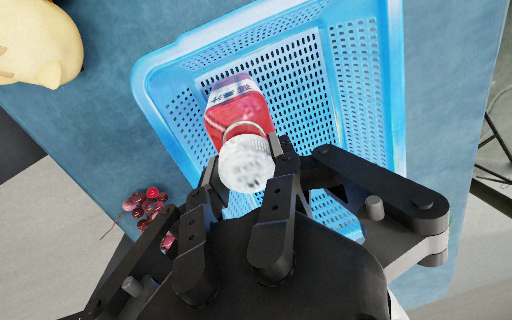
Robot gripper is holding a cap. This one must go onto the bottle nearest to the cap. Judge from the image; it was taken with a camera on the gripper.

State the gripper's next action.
Swing the cap's back end 3 deg to the right and 9 deg toward the viewer, pivoting on its leading end. Shift the cap 0.21 cm toward the viewer. Then slide it straight on.
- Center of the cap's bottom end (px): (247, 158)
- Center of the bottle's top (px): (246, 152)
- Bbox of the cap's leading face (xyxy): [219, 134, 274, 178]
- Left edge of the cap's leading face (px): (219, 162)
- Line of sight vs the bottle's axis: 27 deg
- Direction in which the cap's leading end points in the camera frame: [-0.09, -0.61, 0.79]
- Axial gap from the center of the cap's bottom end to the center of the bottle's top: 0.49 cm
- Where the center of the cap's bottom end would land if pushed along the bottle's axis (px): (246, 154)
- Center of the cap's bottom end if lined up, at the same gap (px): (246, 155)
